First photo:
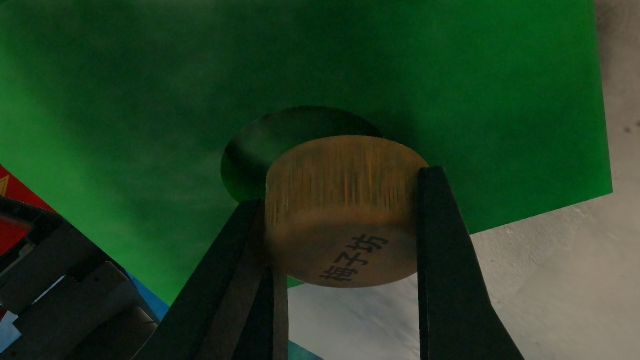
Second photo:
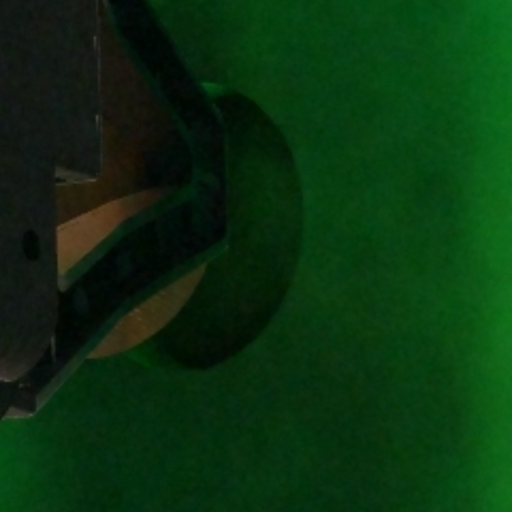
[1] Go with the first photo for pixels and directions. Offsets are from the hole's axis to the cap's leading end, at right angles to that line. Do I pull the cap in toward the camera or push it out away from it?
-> Push it out away from the camera, 1.1 mm.
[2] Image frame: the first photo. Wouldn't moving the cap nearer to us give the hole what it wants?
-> No
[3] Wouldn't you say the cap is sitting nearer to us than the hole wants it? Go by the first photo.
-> Yes
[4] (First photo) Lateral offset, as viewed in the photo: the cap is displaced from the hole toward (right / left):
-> Right
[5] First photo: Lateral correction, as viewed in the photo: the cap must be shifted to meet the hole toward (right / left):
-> Left
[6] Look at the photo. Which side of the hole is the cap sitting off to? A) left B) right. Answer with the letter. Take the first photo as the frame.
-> B
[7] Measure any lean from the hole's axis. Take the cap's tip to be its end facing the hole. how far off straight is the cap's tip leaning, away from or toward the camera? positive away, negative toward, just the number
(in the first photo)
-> -10°
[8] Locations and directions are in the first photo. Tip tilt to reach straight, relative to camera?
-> 10° away from the camera.
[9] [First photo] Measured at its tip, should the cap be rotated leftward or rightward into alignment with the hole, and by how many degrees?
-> Leftward, 6°
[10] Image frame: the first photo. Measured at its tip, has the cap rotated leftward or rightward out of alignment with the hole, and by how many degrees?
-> Rightward, 6°
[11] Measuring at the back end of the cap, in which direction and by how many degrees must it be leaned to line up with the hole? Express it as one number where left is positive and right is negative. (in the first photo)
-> -6°
